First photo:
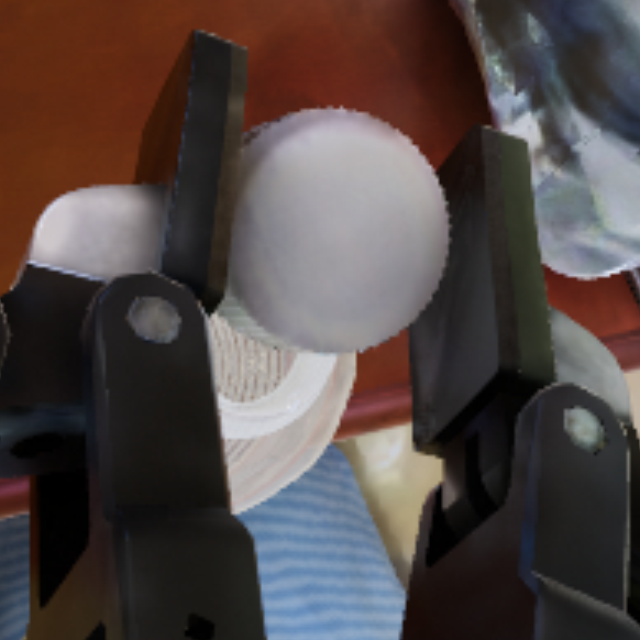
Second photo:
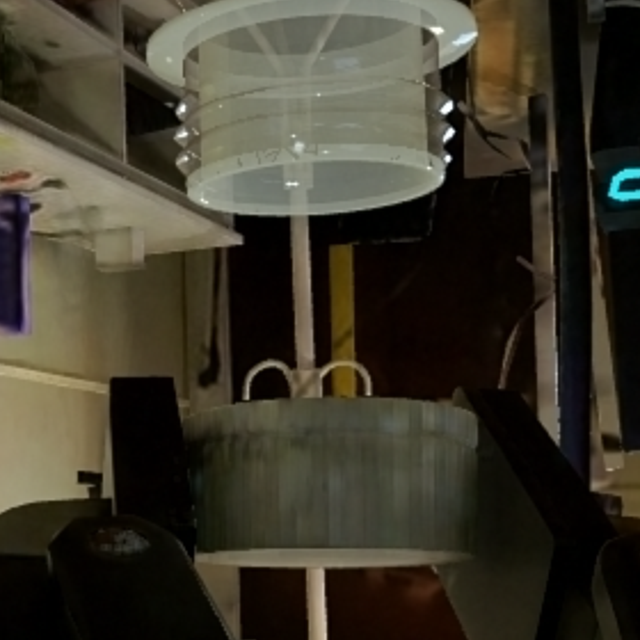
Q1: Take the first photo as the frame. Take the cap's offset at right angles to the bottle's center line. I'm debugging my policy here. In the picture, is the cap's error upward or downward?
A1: Upward
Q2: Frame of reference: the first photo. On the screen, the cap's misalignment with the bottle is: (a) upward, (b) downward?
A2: (a) upward
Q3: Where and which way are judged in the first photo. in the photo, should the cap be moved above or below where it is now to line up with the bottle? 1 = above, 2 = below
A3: 2
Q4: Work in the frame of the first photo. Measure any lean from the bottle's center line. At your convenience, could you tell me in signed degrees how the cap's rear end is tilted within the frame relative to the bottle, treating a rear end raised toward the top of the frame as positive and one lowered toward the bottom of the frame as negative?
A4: -5°
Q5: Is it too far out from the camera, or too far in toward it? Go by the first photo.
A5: Too far out from the camera, 3.8 mm.
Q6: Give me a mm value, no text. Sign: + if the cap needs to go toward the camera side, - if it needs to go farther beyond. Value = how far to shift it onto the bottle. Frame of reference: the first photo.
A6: 3.8
